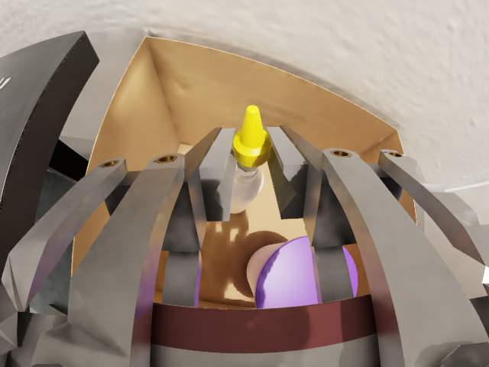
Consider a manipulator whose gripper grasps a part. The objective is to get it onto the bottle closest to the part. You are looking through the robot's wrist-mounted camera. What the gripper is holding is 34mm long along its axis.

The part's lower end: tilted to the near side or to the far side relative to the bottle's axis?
near side
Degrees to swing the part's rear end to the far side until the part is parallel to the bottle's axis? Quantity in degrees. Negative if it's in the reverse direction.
-8.5
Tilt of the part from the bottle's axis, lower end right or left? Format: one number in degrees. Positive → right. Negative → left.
11.1
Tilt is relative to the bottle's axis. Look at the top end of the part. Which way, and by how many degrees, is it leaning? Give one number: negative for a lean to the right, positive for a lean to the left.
+11.1°
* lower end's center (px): (251, 152)
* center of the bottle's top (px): (248, 161)
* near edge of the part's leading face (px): (245, 167)
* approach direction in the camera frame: [-0.12, 0.26, 0.96]
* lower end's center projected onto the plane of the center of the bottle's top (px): (248, 161)
